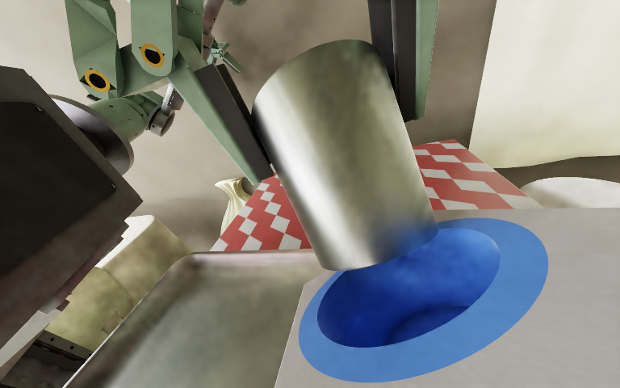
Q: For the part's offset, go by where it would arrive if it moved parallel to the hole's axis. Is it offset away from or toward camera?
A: Away
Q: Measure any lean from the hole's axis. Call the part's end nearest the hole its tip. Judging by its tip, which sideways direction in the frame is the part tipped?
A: Left
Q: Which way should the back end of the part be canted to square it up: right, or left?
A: It should be canted left.
